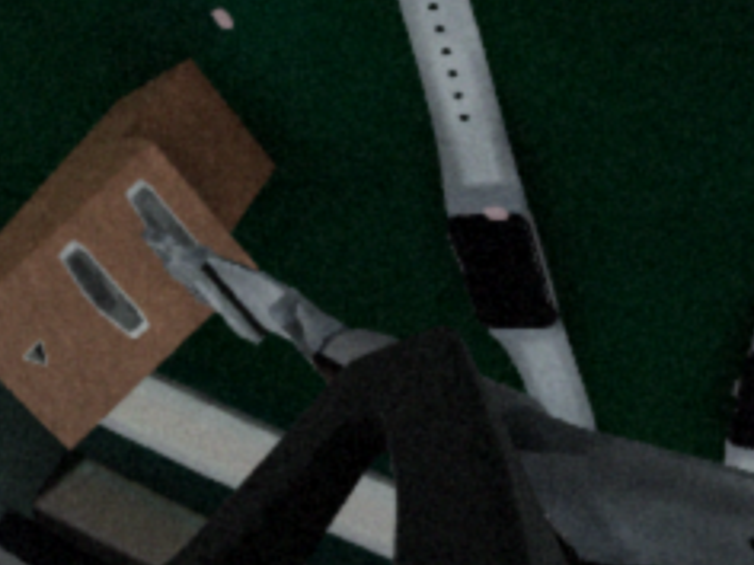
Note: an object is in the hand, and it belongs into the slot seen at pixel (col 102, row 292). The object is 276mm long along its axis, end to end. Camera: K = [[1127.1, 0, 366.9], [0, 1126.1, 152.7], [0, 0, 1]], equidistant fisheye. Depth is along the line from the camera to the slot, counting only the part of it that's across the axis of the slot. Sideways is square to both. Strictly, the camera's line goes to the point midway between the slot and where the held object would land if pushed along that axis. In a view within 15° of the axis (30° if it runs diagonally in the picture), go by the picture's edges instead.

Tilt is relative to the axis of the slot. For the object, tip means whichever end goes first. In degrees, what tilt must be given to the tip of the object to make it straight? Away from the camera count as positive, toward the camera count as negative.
+2°
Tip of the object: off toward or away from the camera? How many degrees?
Toward, 2°
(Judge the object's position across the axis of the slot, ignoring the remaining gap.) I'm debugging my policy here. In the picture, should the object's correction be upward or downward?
Downward
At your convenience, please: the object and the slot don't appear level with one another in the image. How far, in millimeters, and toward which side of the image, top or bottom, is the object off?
Toward the top, 12.7 mm
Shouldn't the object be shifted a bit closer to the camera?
Yes
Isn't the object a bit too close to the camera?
No
